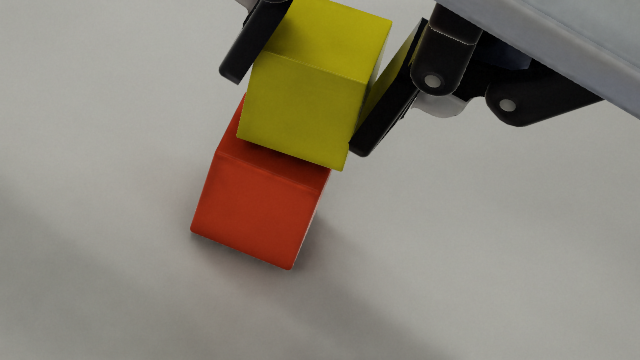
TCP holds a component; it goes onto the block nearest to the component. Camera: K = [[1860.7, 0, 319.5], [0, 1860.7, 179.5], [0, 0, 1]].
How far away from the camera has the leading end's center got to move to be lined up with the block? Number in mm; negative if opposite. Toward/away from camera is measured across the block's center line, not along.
-5.1
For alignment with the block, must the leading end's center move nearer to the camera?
Yes
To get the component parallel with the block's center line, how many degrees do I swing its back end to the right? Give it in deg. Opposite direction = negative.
+3
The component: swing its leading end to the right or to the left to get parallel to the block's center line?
Left
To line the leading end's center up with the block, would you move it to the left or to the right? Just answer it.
Left
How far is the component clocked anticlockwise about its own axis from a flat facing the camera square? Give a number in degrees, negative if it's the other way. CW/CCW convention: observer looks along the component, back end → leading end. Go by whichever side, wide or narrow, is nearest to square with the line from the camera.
-6
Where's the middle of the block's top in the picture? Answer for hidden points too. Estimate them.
[282, 139]
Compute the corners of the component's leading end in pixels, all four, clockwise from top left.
[266, 73], [368, 107], [341, 173], [235, 137]
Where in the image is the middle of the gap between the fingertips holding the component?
[301, 94]
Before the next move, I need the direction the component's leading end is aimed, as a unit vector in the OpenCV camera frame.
[-0.21, 0.74, 0.64]
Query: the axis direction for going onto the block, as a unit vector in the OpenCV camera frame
[-0.26, 0.72, 0.65]
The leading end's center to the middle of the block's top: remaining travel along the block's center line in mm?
3.6 mm
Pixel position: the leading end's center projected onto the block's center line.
[286, 129]
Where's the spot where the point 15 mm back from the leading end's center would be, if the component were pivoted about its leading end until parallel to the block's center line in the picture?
[317, 80]
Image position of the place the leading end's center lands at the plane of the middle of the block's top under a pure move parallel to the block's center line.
[299, 132]
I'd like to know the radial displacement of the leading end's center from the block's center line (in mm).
6.3
